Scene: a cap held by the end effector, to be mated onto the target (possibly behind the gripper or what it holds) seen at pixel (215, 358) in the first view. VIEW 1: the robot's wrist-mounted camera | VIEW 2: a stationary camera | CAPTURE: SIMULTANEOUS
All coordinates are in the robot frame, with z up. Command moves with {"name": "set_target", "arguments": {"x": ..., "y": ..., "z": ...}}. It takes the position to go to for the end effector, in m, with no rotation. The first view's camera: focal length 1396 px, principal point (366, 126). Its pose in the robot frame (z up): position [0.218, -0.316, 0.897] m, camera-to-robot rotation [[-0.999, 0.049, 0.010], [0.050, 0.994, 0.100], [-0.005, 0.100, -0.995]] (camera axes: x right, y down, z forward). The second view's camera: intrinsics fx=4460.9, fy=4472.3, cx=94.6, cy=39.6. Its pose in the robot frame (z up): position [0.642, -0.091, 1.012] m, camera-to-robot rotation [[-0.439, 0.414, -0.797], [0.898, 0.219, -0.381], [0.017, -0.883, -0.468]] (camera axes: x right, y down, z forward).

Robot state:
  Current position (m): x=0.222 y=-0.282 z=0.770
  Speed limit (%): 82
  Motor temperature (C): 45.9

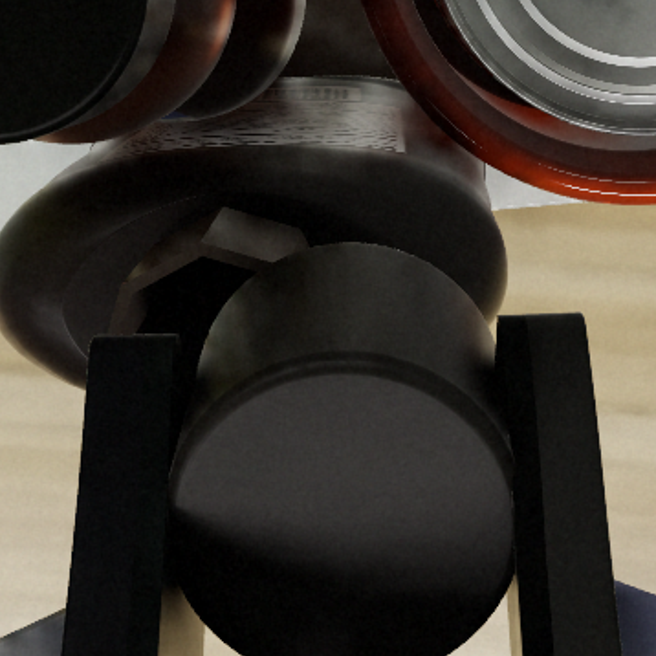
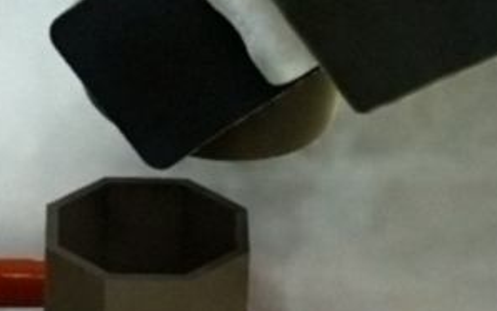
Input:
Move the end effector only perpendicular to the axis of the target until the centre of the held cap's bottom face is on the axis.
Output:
{"name": "set_target", "arguments": {"x": 0.236, "y": -0.283, "z": 0.770}}
